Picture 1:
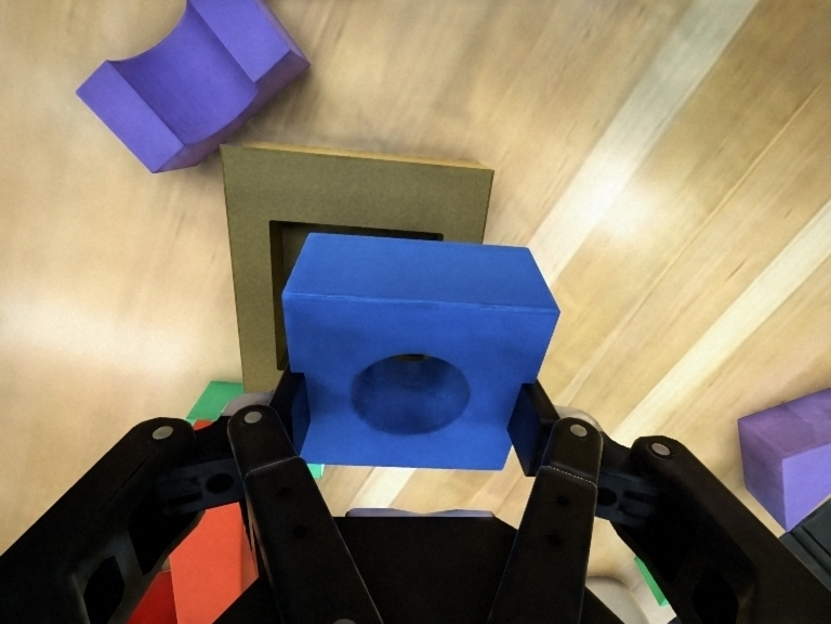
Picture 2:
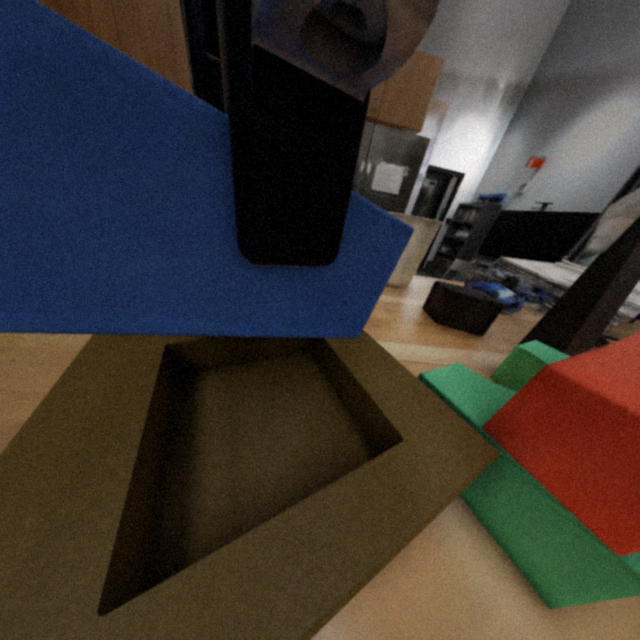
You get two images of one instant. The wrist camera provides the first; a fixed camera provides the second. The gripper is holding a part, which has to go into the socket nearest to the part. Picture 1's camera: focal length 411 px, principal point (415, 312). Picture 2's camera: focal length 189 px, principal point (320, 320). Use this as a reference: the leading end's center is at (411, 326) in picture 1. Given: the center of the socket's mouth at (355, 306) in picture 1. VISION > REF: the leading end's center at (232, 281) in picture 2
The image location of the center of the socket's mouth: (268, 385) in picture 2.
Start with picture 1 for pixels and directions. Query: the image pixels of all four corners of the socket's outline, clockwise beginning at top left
(268, 219), (444, 233), (426, 378), (277, 370)

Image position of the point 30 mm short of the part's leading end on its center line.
(413, 382)

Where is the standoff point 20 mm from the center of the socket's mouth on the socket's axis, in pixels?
(350, 325)

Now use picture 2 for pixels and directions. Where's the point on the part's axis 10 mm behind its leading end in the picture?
(236, 256)

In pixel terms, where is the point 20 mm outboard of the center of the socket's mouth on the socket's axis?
(269, 347)

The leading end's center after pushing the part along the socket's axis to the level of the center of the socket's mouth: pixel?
(237, 350)

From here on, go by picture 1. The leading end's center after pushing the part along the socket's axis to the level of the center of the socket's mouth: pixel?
(409, 292)

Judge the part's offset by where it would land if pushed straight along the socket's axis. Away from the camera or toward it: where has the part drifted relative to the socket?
Toward it

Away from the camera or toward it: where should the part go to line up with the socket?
Away from it

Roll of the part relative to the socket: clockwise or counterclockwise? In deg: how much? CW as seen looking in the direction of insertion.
counterclockwise, 1°

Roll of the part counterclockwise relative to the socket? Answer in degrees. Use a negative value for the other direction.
1

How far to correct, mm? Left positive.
24.8 mm

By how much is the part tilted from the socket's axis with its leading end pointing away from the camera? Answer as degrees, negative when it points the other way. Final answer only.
-12

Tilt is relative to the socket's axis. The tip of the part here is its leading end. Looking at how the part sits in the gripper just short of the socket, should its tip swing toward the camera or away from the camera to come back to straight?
Its tip should swing 12° away from the camera.

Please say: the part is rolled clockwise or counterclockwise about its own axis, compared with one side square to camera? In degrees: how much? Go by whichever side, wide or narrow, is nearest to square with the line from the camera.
clockwise, 6°

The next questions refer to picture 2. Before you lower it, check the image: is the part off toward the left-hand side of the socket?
Yes
